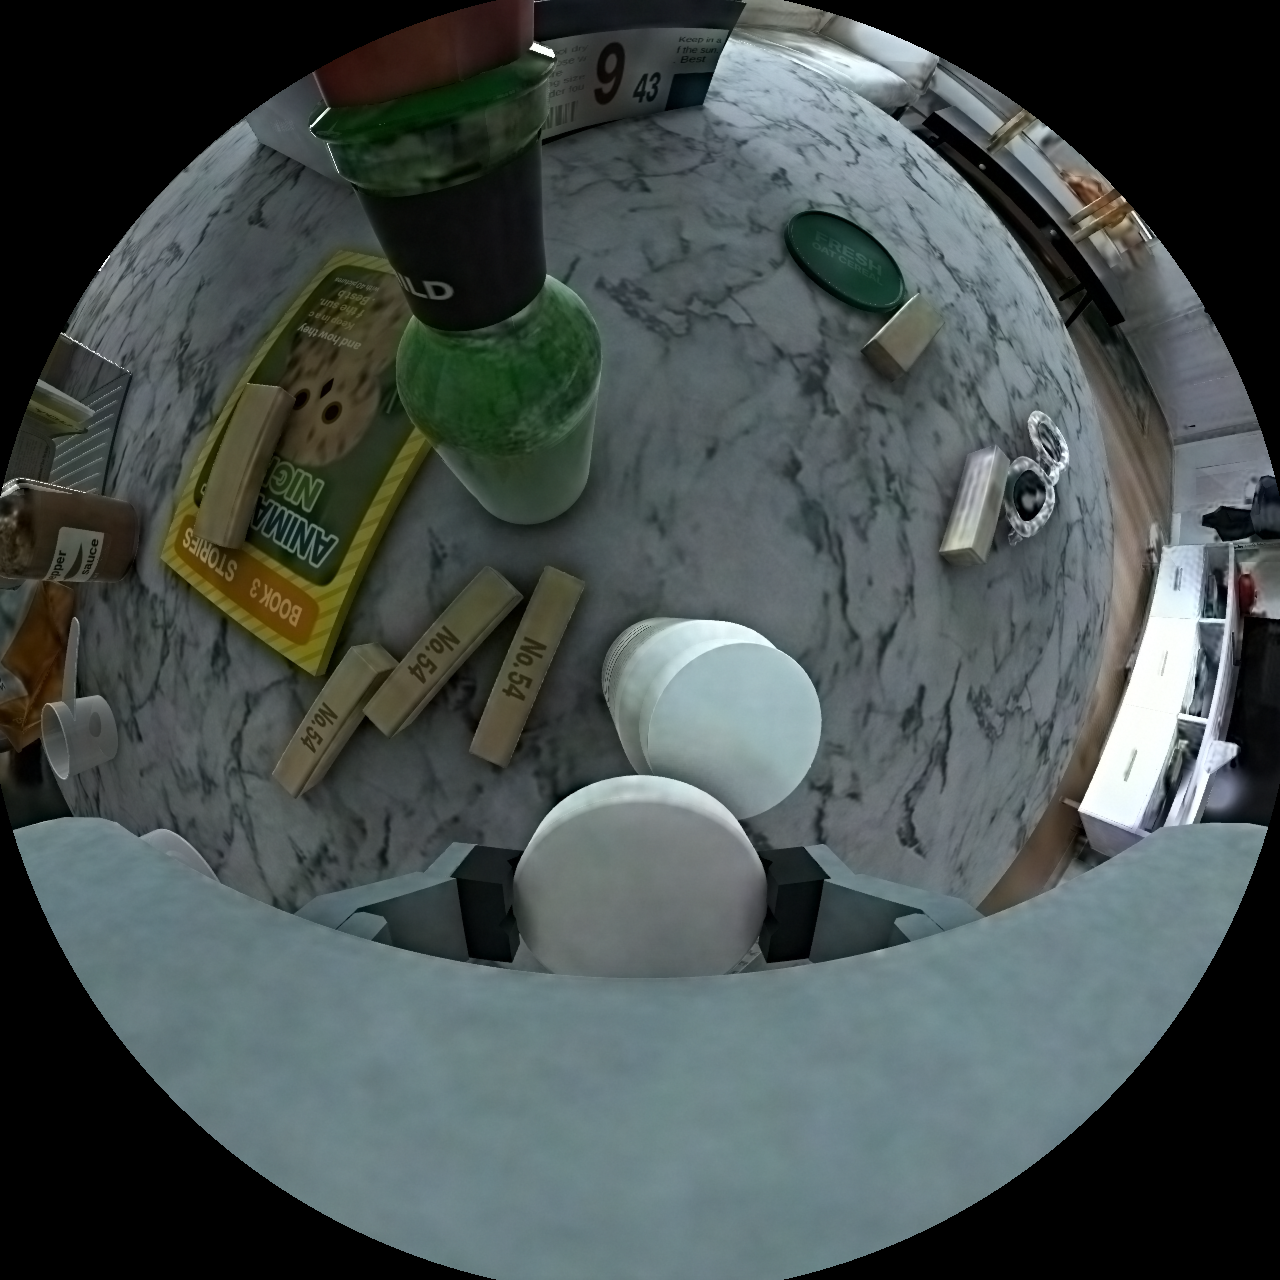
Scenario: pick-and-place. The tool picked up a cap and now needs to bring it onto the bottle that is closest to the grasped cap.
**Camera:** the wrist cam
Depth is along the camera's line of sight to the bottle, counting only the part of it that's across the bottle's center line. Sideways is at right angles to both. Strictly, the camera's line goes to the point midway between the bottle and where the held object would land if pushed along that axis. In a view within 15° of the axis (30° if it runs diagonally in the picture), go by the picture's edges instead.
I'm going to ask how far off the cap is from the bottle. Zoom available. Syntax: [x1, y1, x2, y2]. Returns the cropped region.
[360, 410, 1050, 1100]
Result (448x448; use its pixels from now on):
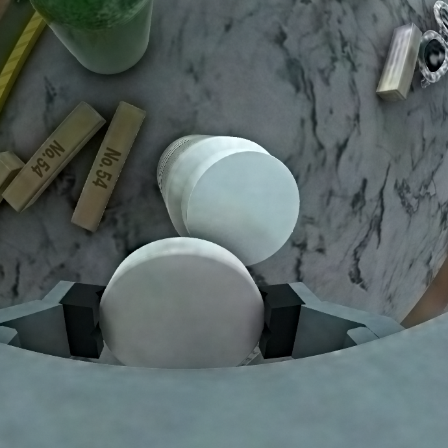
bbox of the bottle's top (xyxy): [186, 150, 300, 267]
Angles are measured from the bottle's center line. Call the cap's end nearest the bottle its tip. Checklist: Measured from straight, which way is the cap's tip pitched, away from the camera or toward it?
The tip is pitched 8° away from the camera.
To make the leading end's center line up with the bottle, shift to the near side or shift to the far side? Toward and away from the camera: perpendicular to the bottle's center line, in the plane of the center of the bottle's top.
near side
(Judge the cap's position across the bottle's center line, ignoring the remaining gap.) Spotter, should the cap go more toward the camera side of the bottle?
Yes
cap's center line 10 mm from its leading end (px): [181, 322]
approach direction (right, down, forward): [-0.14, -0.06, 0.99]
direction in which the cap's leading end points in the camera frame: [0.00, 0.02, 1.00]
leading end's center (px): [181, 306]
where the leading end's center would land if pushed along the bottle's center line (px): [177, 290]
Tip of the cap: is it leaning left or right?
Right.
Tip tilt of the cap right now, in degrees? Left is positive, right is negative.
-5°
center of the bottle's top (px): [247, 211]
